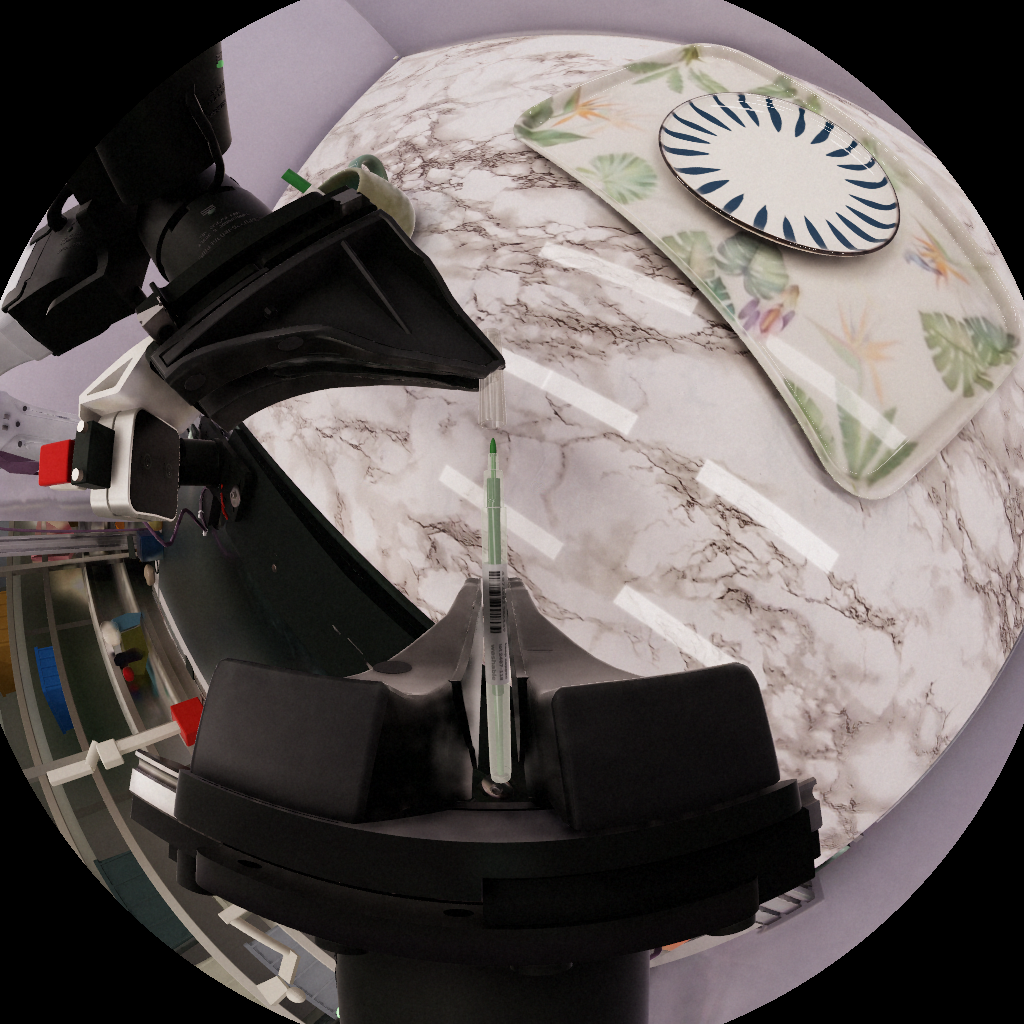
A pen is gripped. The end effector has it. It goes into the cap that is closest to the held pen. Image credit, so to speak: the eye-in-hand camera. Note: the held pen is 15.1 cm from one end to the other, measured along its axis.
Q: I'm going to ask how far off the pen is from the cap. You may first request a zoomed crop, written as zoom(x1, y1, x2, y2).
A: zoom(430, 390, 530, 490)
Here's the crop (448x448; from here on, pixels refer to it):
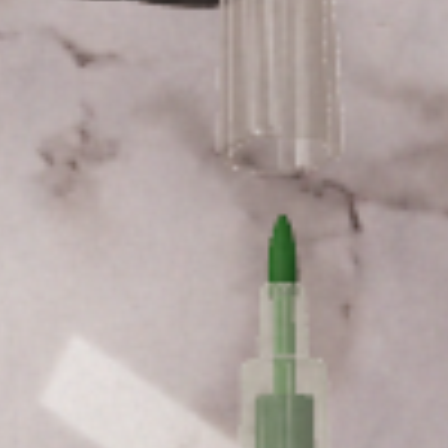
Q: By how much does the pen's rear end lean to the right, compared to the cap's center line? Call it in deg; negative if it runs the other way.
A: -2
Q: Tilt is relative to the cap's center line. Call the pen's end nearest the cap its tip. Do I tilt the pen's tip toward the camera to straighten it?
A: No.
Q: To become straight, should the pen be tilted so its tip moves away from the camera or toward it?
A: It should be tilted so its tip moves away from the camera.
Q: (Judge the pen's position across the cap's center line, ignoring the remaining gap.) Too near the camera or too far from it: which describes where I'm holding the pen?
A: Too far from it.
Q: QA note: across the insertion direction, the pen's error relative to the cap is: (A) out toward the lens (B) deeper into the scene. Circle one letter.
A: B
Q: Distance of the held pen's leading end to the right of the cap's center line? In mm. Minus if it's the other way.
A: -0.1
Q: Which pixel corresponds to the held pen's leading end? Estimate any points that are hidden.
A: [282, 214]
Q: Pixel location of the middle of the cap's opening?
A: [281, 154]
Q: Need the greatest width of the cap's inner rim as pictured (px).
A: 101 px
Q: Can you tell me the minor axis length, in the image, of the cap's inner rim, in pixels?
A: 32 px
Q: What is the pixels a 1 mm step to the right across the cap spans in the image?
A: 11.9
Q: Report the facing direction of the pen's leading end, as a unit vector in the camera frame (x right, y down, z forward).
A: [-0.02, -1.00, 0.00]
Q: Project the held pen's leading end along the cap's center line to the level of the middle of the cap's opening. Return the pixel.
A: [280, 175]
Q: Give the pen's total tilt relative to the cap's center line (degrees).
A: 6°
